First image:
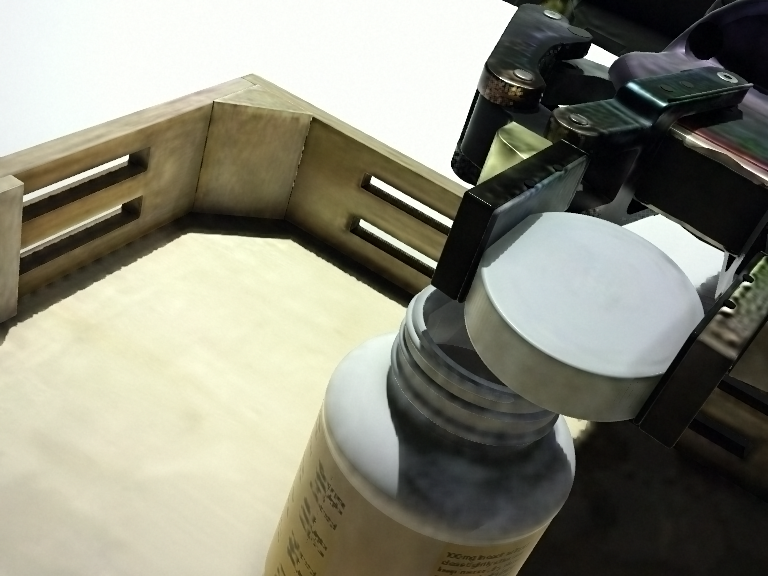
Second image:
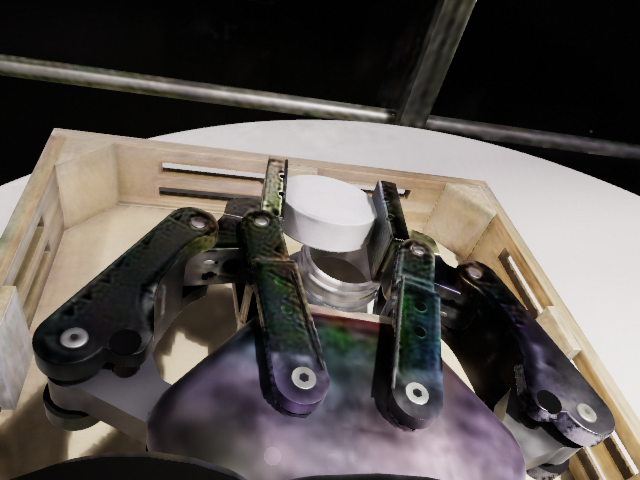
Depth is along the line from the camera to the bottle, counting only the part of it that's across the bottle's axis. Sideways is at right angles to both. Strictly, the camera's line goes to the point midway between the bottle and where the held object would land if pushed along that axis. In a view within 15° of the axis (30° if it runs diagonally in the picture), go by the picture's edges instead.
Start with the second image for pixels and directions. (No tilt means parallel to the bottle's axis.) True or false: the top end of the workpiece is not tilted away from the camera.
False
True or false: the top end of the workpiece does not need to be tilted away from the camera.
True
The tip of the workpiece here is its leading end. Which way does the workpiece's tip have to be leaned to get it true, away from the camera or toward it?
Away
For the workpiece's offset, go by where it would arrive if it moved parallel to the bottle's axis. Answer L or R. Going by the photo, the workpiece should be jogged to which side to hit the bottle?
R
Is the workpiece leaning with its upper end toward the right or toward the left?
Its upper end is leaning toward the left.
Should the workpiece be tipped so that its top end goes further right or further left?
right
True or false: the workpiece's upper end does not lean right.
true
